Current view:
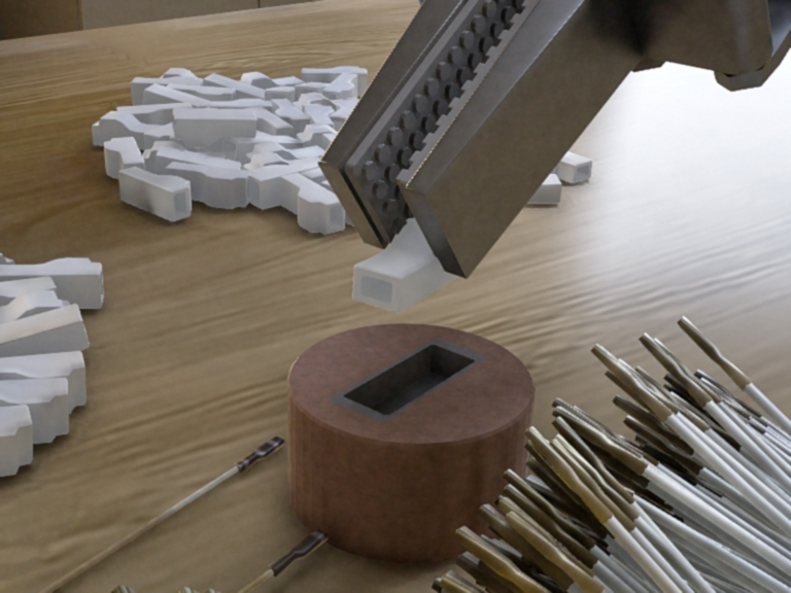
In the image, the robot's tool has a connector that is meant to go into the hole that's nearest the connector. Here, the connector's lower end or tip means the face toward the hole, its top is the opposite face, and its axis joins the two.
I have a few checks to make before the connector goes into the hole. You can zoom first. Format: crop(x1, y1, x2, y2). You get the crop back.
crop(230, 220, 520, 510)
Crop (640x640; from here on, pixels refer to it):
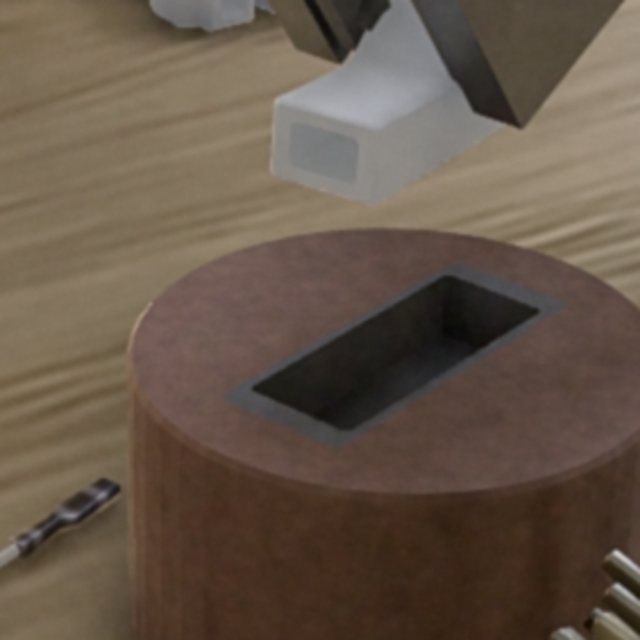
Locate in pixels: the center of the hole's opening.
(400, 348)
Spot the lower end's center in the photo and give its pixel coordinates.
(405, 142)
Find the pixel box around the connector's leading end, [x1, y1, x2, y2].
[267, 83, 533, 209]
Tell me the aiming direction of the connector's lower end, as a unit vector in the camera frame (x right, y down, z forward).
[-0.07, 0.92, 0.38]
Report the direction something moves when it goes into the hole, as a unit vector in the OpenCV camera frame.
[-0.03, 0.90, 0.43]
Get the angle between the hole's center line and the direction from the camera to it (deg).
61°
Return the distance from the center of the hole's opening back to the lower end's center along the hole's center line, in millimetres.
19 mm
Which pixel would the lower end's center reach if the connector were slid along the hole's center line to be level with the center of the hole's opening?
(397, 350)
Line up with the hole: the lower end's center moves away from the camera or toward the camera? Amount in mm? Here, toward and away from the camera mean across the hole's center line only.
0 mm
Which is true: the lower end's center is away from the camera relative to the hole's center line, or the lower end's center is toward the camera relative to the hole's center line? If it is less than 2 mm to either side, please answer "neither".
neither
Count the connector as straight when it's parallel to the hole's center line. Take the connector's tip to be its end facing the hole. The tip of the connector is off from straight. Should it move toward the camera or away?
away
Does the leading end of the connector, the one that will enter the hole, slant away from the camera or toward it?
toward
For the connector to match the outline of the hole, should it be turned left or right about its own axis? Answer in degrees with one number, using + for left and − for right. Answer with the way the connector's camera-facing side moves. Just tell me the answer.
8
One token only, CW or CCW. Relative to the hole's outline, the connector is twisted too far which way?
CCW
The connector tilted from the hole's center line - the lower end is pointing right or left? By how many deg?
left, 2°
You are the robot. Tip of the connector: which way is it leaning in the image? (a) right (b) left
b
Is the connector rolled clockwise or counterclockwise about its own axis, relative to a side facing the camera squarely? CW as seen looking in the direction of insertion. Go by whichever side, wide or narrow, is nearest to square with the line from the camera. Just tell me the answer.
clockwise
